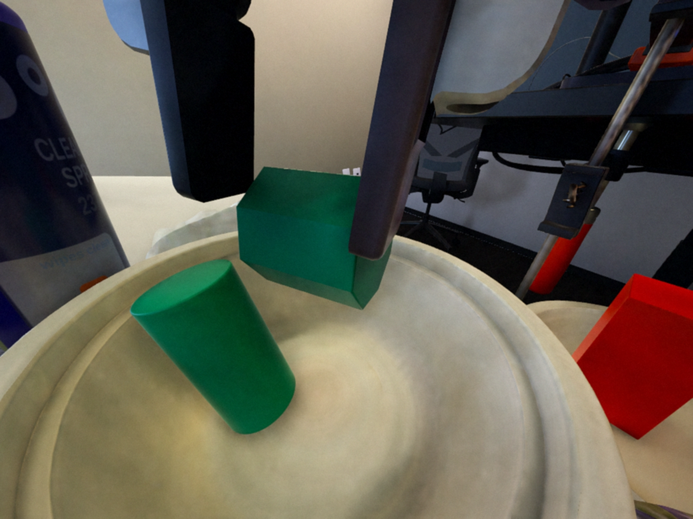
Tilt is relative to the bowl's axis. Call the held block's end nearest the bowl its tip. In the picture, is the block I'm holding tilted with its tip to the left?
Yes
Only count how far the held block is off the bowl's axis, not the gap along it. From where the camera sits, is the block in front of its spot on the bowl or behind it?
behind
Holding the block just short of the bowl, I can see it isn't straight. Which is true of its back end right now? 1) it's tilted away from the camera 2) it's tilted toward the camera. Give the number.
1
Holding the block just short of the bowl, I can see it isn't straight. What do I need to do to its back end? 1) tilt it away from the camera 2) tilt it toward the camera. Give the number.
2
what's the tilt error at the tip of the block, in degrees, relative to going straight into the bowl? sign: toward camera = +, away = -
+8°
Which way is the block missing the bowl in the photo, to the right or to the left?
It's missing it to the right.
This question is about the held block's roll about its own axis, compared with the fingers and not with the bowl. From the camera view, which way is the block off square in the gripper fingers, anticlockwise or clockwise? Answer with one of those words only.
clockwise
